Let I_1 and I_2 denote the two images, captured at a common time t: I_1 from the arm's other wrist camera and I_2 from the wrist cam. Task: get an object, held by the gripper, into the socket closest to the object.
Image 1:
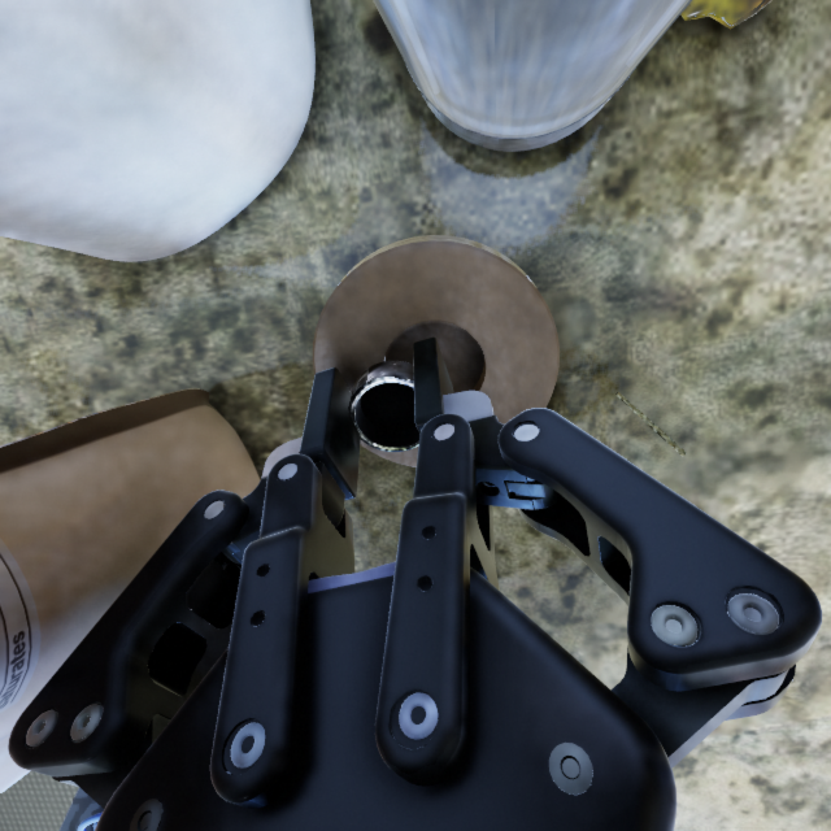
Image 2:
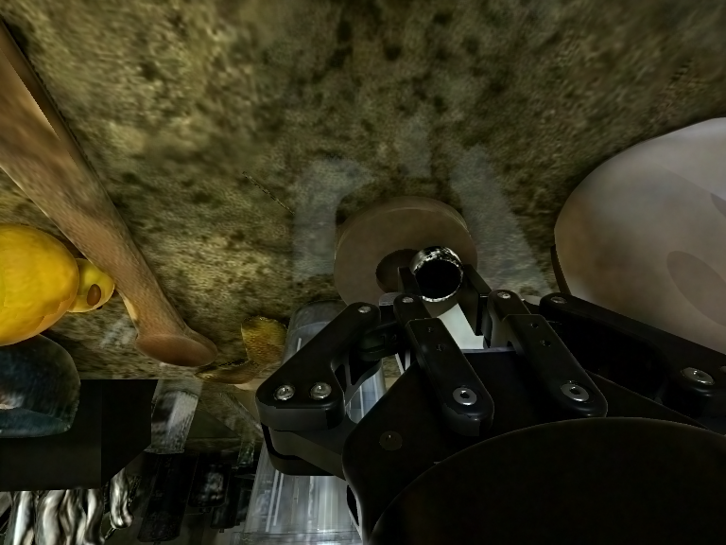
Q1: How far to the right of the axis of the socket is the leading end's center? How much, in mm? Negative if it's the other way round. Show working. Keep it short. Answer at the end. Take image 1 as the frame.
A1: Leading end at (394, 398), socket at (434, 370)
Gap along the axis ≈ 2.7 mm
Pushed straight in, it lands at (395, 394)
Its miss has a component of 35.8 px left
Scale that way ≈ 3.02 px/mm
Offset = 35.8 / 3.02 = 11.9 mm
=> -11.9

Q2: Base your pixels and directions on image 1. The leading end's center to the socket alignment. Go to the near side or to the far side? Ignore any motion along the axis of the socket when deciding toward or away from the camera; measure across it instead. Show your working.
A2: Image 1: leading end at (394, 398), socket at (434, 370)
Image 2: leading end at (433, 268), socket at (405, 274)
Let g be the gap along the axis, d the offset away from image 1's camera, and s the offset to the right in image 1
s ≈ -11.8 mm
In image 1 it looks 9.7 mm out along the axis: 0.41 g + 0.91 d + 0.08 s = 9.7
In image 2 it looks 0.1 mm out along the axis: 0.59 g - 0.66 d - 0.46 s = 0.1
Solving: g = 2.7 mm, d = 10.5 mm
=> near side

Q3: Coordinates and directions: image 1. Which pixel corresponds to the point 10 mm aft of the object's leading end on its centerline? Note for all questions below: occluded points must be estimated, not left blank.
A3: (393, 414)

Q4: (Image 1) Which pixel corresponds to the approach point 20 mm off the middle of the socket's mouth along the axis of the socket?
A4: (433, 398)

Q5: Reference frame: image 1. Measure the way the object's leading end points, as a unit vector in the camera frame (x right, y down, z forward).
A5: [0.01, -0.54, 0.84]

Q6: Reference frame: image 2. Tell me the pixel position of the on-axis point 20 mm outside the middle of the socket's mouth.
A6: (410, 297)

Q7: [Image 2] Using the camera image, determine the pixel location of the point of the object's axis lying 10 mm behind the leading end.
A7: (437, 278)

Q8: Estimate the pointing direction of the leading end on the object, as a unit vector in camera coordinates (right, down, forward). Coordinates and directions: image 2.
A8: [0.01, -0.53, 0.85]

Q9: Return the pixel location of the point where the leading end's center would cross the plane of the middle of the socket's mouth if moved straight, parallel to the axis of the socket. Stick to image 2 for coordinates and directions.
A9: (432, 266)

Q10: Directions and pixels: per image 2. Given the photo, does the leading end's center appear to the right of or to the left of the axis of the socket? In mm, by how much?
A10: right, 15.9 mm

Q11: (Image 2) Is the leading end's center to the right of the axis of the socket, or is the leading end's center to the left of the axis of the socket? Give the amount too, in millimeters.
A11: right, 15.9 mm
